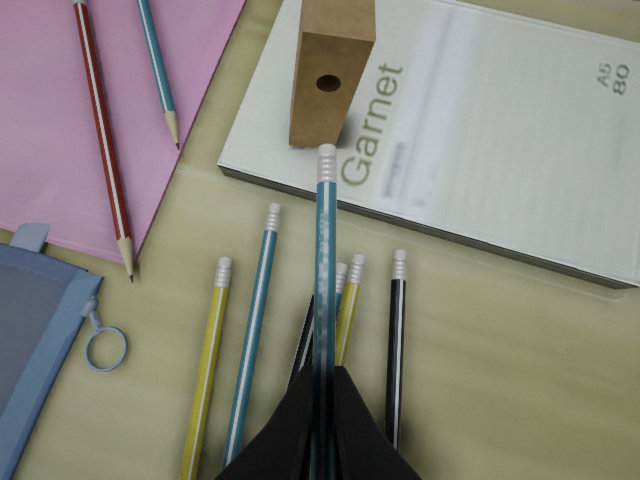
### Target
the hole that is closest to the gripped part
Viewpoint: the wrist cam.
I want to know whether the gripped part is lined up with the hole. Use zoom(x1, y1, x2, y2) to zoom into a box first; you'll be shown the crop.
zoom(240, 50, 440, 250)
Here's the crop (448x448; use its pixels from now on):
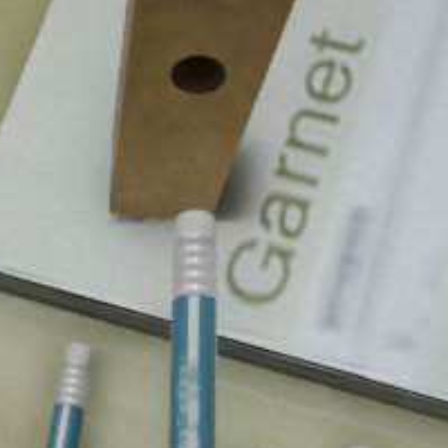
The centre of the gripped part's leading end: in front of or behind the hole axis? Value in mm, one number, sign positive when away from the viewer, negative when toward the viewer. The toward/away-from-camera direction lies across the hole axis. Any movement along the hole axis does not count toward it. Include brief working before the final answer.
Leading end at (195, 217), hole at (198, 75)
Gap along the axis ≈ 21.8 mm
Pushed straight in, it lands at (197, 102)
Its miss has a component of 26.6 px away from the viewer
Scale that way ≈ 4.03 px/mm
Offset = 26.6 / 4.03 = 6.6 mm
=> 6.6
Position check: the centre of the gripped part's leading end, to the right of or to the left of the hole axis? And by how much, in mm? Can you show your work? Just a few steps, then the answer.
Leading end at (195, 217), hole at (198, 75)
Gap along the axis ≈ 21.8 mm
Pushed straight in, it lands at (197, 102)
Its miss has a component of 0.8 px to the left
Scale that way ≈ 5.97 px/mm
Offset = 0.8 / 5.97 = 0.1 mm
=> left, 0.1 mm
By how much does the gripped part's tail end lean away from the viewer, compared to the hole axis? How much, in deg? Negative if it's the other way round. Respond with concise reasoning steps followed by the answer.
If it were straight, the gripped part would be seen about 61° from end-on
It's seen about 60° from end-on
Its tail end leans 61 - 60 = 1° toward the viewer, so its leading end points away from the viewer
=> -1
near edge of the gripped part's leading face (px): (195, 206)
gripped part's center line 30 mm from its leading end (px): (192, 391)
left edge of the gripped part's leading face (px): (175, 217)
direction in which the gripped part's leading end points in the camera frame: [0.02, -0.97, 0.24]
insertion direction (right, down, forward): [0.02, -0.97, 0.24]
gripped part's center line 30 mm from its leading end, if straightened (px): (193, 392)
